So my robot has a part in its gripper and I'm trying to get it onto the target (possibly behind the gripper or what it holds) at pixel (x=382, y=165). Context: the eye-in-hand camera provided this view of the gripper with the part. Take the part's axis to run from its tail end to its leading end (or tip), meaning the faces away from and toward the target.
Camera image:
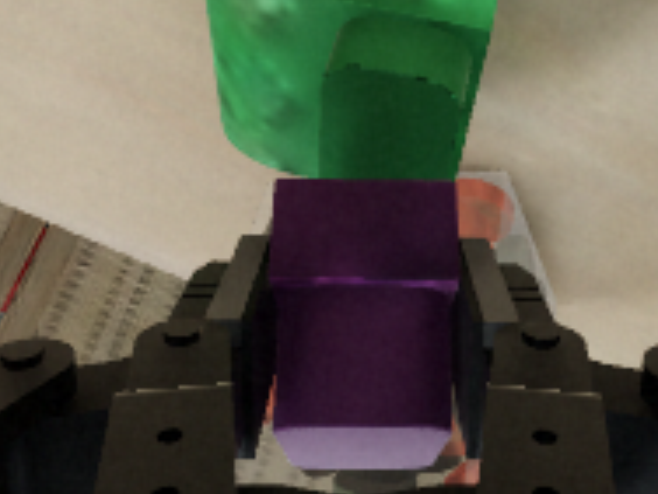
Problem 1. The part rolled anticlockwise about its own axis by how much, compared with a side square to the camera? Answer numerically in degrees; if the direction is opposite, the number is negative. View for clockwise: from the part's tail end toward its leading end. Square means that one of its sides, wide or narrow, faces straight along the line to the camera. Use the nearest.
0

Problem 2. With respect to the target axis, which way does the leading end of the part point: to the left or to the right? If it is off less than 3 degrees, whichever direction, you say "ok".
Left

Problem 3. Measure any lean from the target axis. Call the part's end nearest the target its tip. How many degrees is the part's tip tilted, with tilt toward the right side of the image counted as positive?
-13°

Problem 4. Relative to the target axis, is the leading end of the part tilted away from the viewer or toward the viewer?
Toward

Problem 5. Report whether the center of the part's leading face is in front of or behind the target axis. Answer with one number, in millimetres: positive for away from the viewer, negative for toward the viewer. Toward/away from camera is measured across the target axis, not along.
3

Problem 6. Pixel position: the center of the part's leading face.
[365, 243]

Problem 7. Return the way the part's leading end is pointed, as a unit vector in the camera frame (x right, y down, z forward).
[-0.01, -0.90, 0.44]

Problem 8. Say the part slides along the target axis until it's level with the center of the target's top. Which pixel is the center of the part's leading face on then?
[382, 173]

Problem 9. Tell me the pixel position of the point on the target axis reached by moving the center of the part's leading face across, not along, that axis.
[364, 236]

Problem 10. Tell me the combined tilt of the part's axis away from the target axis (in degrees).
16
